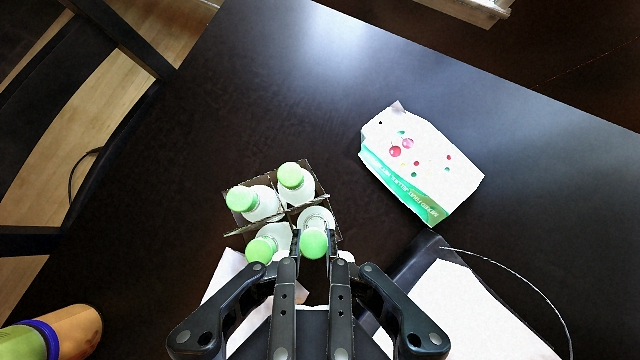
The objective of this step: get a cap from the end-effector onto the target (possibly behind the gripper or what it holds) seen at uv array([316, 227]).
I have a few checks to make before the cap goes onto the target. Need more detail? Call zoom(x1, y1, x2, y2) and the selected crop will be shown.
zoom(270, 190, 370, 290)
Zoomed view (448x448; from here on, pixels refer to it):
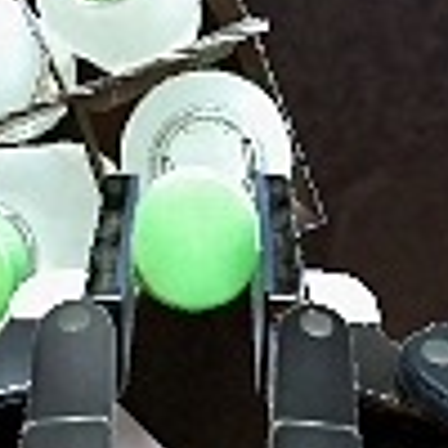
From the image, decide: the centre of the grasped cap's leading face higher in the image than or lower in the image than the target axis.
Lower
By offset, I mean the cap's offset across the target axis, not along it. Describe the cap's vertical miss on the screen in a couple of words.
Too far down
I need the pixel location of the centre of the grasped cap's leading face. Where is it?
(195, 230)
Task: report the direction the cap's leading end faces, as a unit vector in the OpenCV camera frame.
[-0.03, 0.20, 0.98]
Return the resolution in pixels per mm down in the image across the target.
4.9
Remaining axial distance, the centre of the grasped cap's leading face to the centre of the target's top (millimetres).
Unclear when looking along the axis: probably 0 to 18 mm. A side view would help.
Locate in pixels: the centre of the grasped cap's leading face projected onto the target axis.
(210, 169)
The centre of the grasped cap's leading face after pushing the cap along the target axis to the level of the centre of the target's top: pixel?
(195, 228)
